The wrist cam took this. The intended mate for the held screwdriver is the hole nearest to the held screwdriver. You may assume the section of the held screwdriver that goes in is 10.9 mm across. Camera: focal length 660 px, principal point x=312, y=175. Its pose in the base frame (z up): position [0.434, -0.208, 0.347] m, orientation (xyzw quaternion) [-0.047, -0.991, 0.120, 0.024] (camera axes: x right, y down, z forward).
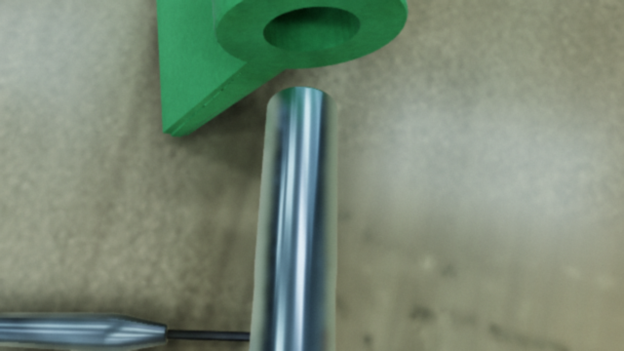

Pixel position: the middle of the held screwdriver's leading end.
x=302, y=107
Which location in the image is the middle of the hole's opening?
x=311, y=30
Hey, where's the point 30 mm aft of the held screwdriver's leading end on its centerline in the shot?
x=296, y=292
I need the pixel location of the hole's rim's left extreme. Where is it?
x=263, y=35
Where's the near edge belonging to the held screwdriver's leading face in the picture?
x=301, y=84
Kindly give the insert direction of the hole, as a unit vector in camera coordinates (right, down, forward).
[-0.10, -0.97, 0.24]
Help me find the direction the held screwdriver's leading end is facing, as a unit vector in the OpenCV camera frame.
[0.02, -0.84, 0.54]
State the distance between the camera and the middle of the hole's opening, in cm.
10.1 cm
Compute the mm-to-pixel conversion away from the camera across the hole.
3.0
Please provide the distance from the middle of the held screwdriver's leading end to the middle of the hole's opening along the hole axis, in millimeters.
10 mm
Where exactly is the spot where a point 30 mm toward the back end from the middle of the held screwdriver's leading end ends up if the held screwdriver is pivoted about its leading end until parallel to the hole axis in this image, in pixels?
x=322, y=307
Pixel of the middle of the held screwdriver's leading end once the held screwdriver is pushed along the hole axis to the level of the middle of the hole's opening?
x=296, y=45
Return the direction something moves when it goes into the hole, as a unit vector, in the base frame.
[0.00, -1.00, 0.00]
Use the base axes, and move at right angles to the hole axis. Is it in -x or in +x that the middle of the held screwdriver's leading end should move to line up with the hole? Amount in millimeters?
-x, 2 mm
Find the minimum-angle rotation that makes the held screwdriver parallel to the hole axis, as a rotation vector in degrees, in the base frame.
[-19, 0, 7]
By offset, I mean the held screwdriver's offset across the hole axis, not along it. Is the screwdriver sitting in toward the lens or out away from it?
out
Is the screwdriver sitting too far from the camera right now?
Yes
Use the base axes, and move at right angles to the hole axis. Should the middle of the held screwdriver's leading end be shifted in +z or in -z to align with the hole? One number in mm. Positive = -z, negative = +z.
-5
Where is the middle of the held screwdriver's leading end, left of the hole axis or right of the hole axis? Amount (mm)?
left, 3 mm
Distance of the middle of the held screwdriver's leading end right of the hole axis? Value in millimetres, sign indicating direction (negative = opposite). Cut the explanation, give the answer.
-3
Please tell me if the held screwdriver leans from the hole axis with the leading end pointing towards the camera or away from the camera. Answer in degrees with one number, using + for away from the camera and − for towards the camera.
19.5
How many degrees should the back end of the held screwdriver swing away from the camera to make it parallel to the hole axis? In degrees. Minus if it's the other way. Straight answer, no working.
19.5
